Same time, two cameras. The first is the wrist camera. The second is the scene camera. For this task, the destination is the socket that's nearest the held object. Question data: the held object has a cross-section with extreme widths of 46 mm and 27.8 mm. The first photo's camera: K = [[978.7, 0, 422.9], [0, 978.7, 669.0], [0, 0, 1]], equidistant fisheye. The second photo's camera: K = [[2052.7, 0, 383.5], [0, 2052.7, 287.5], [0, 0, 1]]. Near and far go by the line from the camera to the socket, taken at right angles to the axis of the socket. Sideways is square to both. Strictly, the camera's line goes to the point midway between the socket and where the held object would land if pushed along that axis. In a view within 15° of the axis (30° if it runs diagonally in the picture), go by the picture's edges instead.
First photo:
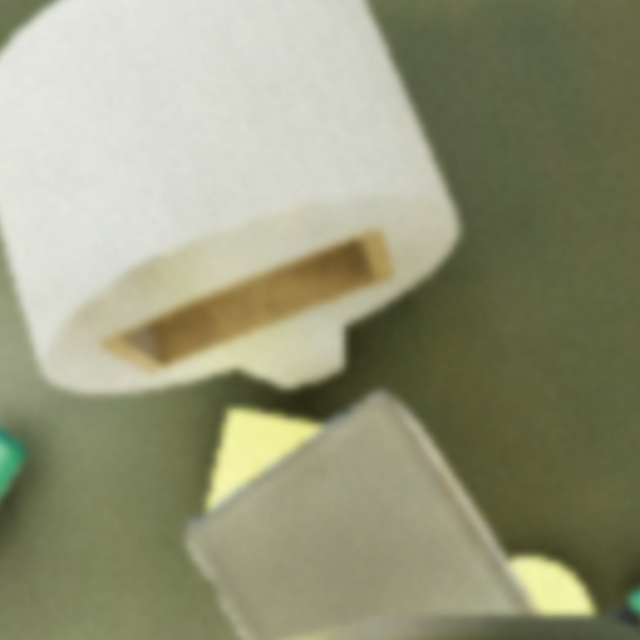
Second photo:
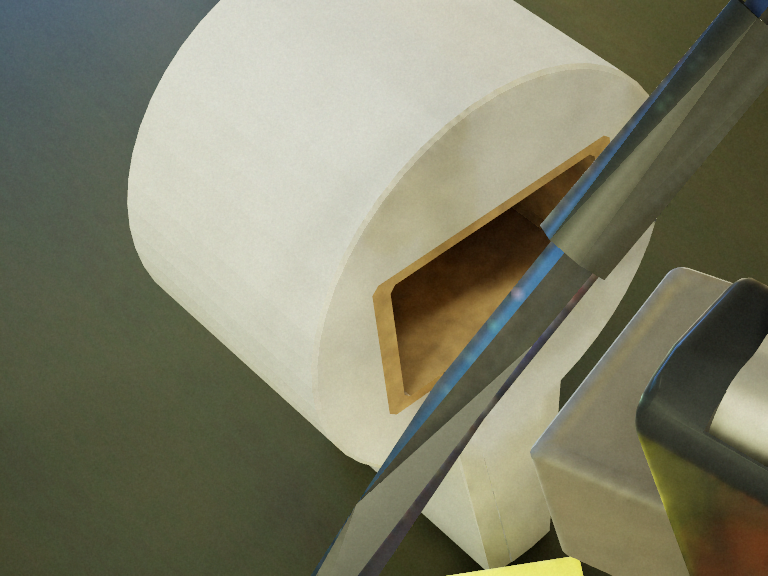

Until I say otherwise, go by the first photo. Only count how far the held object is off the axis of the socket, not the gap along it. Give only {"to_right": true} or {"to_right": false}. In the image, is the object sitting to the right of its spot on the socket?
{"to_right": false}
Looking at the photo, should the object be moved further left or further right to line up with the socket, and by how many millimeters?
Further right, 2 mm
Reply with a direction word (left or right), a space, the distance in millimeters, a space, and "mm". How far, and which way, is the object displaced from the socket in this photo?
left 2 mm
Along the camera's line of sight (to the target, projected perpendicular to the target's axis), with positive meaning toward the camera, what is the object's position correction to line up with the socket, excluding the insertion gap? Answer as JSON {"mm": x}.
{"mm": 6}
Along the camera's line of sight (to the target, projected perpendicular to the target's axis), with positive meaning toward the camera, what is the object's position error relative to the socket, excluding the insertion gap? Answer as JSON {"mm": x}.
{"mm": -6}
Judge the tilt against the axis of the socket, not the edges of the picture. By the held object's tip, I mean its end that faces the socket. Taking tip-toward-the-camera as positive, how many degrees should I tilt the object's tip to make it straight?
9.5 degrees
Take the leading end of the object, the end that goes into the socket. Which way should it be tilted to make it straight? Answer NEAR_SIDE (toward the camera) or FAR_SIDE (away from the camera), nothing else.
NEAR_SIDE
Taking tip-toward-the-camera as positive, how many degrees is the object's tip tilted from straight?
-9.5 degrees
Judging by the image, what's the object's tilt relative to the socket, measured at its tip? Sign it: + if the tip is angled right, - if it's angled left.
-11.6°
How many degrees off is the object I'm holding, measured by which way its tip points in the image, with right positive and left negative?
-11.6°
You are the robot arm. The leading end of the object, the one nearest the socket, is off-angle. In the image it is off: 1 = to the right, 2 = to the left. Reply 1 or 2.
2
